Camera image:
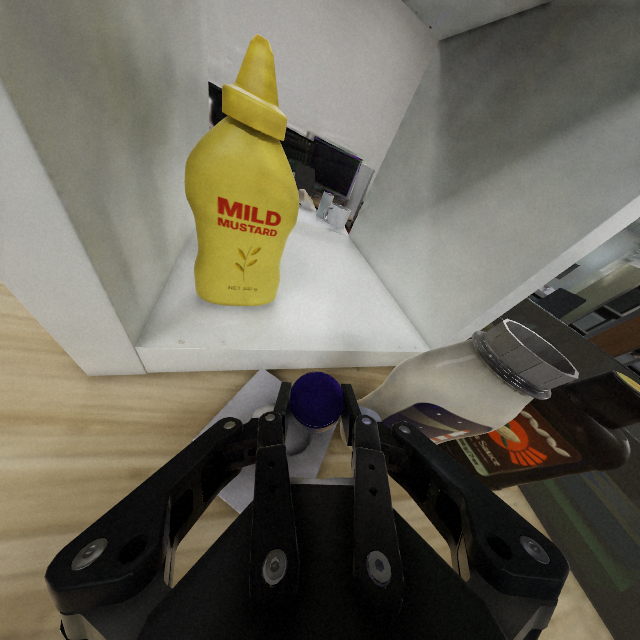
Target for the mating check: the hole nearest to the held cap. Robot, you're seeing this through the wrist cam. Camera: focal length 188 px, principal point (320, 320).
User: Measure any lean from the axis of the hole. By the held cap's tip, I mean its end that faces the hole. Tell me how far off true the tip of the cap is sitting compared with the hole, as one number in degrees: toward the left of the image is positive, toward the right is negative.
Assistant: -16°

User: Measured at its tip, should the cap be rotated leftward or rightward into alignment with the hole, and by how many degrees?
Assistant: Leftward, 16°

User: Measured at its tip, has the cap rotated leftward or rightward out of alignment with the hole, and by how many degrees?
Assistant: Rightward, 16°

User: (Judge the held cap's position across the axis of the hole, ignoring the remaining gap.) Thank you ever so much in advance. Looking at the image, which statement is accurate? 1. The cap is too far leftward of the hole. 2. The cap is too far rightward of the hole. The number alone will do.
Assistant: 2

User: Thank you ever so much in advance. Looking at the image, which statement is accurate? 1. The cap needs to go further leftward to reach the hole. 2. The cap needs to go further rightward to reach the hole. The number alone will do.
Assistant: 1

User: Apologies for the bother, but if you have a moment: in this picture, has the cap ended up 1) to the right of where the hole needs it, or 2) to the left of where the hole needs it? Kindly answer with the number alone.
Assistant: 1

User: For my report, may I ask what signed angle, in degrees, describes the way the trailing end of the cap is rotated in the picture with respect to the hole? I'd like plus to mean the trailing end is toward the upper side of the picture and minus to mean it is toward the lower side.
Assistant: -6°

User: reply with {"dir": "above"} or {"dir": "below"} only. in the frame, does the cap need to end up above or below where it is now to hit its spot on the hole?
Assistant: {"dir": "below"}
